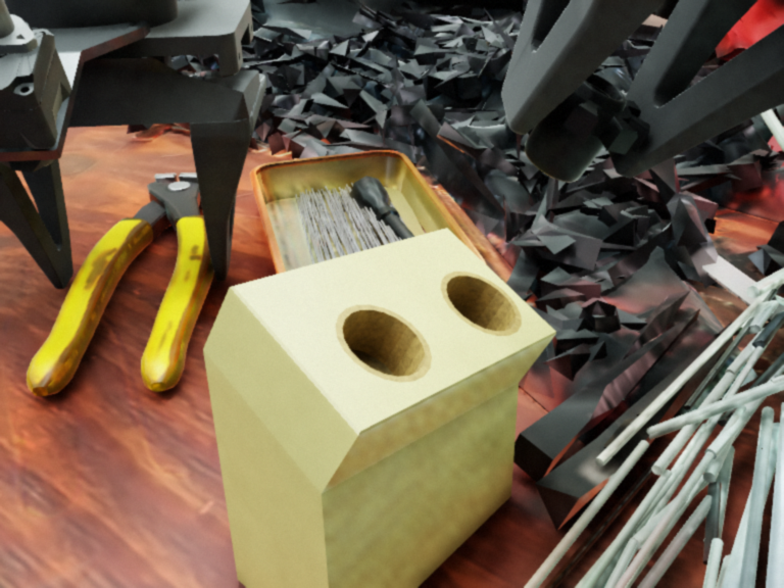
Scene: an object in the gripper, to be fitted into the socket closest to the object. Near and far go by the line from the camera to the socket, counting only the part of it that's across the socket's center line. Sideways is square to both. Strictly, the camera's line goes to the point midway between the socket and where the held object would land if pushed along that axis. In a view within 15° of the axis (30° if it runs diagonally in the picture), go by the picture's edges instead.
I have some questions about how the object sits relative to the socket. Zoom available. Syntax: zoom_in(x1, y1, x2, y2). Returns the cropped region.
zoom_in(210, 0, 640, 430)
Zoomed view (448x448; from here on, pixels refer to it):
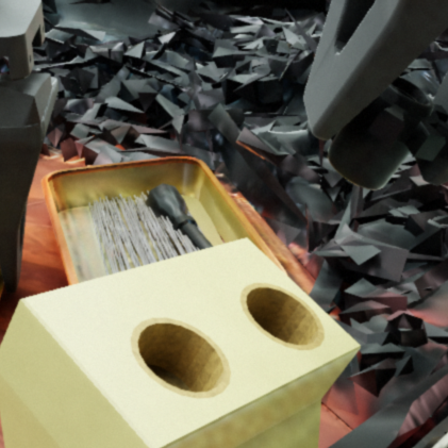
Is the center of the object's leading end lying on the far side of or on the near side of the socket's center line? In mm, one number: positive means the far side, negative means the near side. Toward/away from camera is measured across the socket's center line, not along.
7.3
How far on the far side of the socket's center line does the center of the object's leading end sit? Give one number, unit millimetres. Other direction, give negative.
7.3
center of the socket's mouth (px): [282, 315]
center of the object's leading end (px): [353, 171]
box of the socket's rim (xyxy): [246, 287, 318, 345]
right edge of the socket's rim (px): [317, 338]
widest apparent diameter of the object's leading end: 66 px
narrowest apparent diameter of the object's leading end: 25 px
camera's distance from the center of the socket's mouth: 19.4 cm
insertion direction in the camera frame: [-0.41, 0.71, 0.57]
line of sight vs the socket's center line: 58 deg
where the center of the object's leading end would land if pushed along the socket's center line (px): [275, 290]
